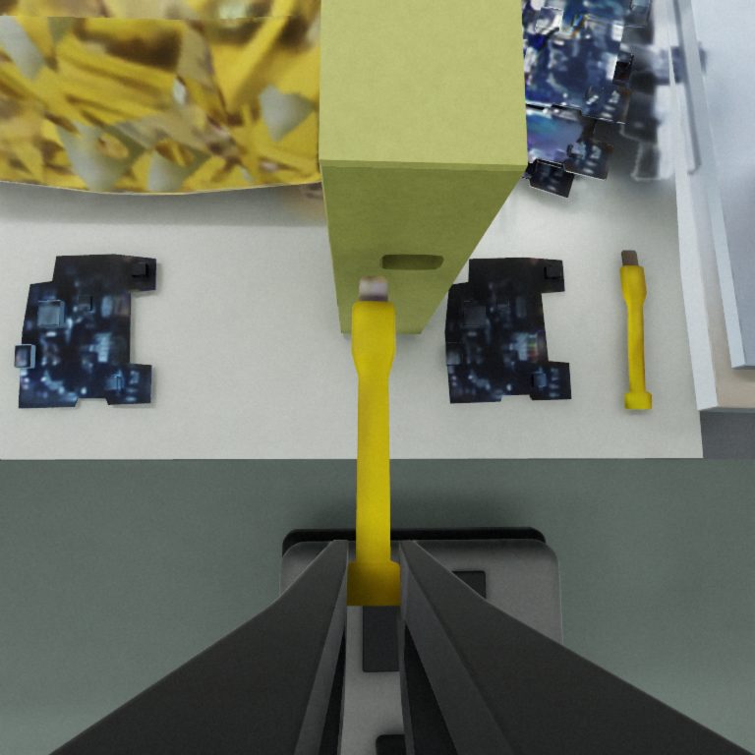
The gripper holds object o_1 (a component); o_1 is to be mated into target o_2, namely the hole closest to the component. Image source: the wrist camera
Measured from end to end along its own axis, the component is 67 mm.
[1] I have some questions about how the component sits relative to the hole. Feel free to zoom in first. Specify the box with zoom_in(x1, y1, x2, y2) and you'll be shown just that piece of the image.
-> zoom_in(230, 150, 530, 450)
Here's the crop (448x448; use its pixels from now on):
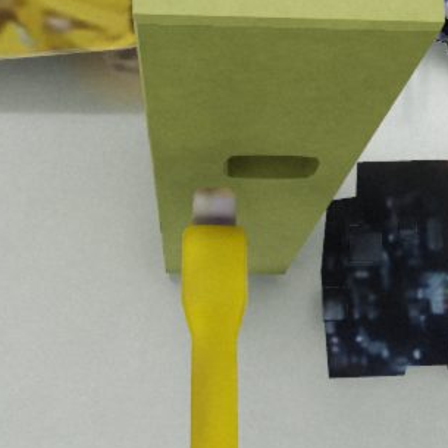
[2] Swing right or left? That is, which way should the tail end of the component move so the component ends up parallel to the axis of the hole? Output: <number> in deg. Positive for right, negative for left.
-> -1
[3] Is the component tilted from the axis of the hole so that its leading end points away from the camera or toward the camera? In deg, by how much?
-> 14° away
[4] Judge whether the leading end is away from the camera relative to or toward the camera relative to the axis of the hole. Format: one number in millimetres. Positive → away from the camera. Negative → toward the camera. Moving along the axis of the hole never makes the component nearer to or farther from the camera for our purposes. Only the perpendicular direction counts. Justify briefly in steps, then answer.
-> Leading end at [214, 190], hole at [270, 167]
Gap along the axis ≈ 6.2 mm
Pushed straight in, it lands at [214, 151]
Its miss has a component of 16.8 px toward the camera
Scale that way ≈ 2.36 px/mm
Offset = 16.8 / 2.36 = 7.1 mm
Answer: -7.1
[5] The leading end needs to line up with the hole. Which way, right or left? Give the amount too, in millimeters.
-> 8.8 mm right
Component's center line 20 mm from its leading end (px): [214, 312]
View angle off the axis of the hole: 70°
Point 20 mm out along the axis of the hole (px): [271, 289]
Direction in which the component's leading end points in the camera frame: [0.00, -0.94, 0.35]
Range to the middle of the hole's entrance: 12.0 cm
